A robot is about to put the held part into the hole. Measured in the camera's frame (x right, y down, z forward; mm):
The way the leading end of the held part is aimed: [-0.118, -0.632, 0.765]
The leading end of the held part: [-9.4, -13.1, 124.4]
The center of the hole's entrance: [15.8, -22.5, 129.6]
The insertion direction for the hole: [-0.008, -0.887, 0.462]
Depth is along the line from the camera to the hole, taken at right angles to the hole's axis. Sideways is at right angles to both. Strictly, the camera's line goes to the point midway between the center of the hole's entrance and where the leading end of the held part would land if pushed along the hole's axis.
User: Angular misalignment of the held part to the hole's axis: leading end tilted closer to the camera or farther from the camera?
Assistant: farther

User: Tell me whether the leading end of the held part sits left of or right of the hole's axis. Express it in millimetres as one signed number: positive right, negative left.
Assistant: -25.3

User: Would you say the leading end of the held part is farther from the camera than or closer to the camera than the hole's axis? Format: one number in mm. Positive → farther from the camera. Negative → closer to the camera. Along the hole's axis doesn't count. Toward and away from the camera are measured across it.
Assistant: -1.2

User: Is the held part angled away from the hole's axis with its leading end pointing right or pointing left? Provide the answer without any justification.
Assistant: left
